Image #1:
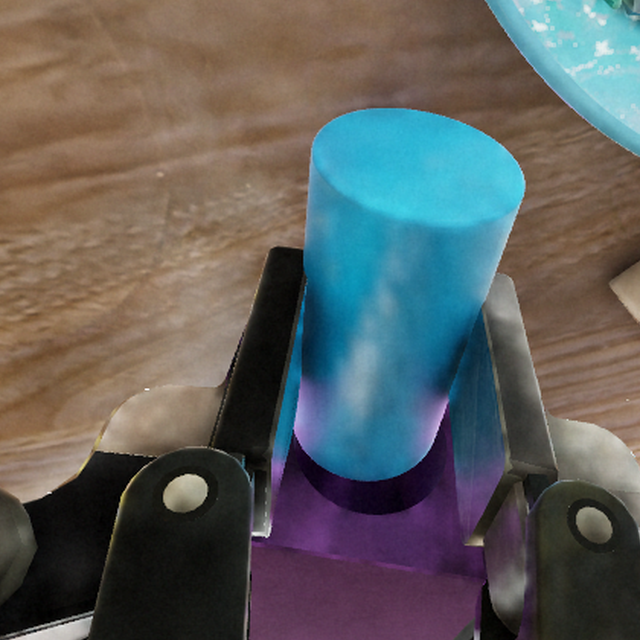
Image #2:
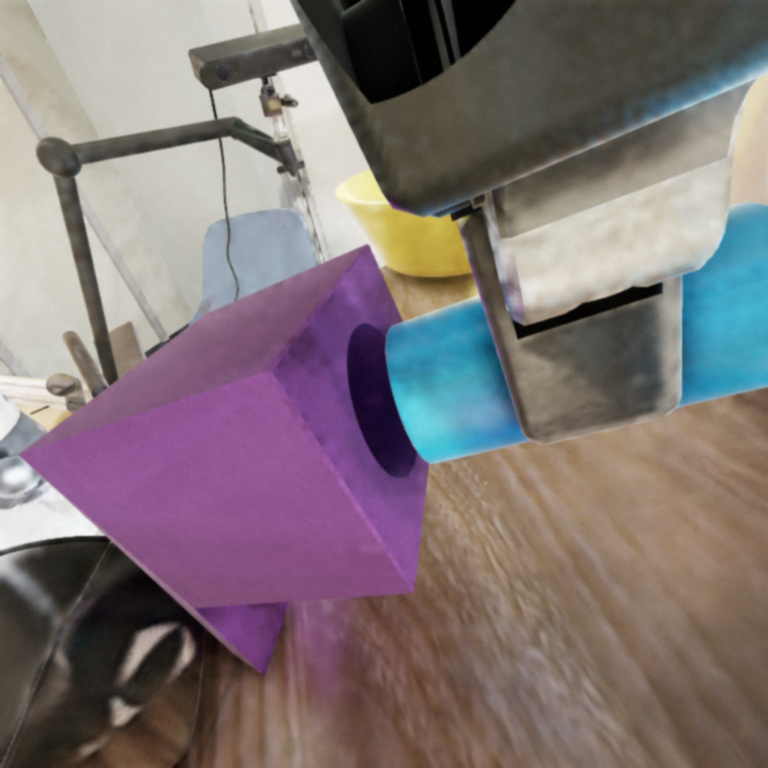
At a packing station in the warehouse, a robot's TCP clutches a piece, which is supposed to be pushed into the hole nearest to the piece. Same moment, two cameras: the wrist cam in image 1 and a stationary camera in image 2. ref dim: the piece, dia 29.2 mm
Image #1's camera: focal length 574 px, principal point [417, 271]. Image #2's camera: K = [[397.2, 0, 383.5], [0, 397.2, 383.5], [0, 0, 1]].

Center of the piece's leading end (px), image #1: [365, 415]
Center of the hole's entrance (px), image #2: [387, 398]
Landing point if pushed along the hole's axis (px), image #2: [393, 399]
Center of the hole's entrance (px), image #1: [372, 438]
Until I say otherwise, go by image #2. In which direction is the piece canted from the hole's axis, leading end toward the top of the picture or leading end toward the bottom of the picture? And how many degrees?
Down, 1°
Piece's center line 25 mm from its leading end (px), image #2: [537, 357]
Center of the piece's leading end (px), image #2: [413, 394]
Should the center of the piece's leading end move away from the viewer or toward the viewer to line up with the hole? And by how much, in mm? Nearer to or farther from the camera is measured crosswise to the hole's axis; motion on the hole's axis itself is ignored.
Toward, 3.2 mm
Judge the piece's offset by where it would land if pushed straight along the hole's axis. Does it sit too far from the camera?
Yes.
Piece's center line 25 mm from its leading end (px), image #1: [383, 331]
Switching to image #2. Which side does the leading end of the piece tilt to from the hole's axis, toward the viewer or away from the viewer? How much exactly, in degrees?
Toward, 4°
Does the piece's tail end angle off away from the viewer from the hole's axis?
Yes
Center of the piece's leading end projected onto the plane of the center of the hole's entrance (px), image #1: [361, 427]
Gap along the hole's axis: 4.5 mm
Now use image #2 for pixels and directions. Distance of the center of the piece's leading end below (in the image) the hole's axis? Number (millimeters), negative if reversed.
0.4
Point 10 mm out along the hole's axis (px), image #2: [433, 386]
